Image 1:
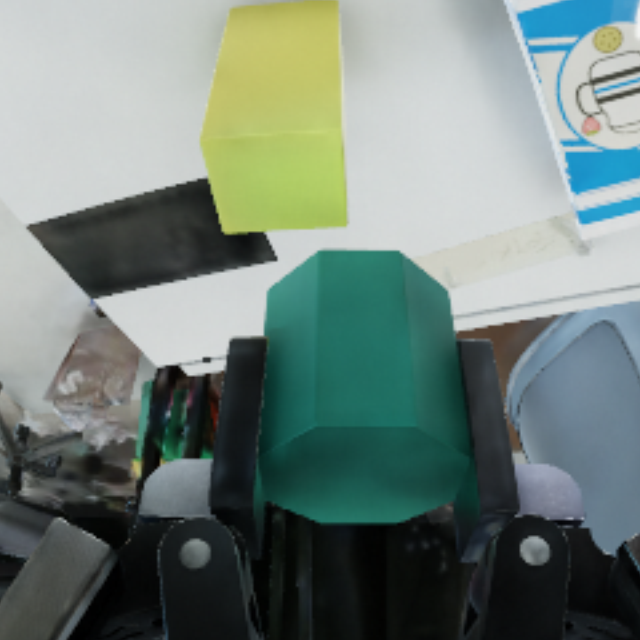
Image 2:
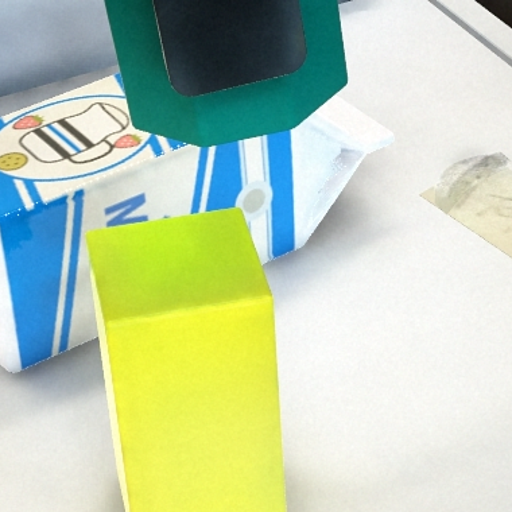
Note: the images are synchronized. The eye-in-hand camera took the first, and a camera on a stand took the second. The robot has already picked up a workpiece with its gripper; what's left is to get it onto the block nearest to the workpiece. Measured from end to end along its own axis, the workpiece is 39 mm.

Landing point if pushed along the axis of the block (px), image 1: (355, 231)
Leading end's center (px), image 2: (235, 85)
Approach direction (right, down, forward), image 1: [0.01, -0.84, 0.55]
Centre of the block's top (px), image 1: (277, 186)
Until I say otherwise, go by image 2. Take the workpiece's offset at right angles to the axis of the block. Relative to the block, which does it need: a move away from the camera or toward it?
toward
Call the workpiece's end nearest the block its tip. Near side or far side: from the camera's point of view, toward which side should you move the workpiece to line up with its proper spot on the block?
Near side
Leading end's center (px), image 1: (358, 313)
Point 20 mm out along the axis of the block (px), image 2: (166, 165)
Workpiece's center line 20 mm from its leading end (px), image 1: (360, 392)
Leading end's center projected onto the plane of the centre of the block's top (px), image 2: (243, 198)
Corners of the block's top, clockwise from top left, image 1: (196, 139), (343, 130), (349, 229), (222, 236)
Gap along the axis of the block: 24 mm
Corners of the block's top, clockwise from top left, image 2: (82, 228), (242, 203), (275, 297), (103, 325)
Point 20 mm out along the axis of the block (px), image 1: (272, 256)
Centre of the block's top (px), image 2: (175, 261)
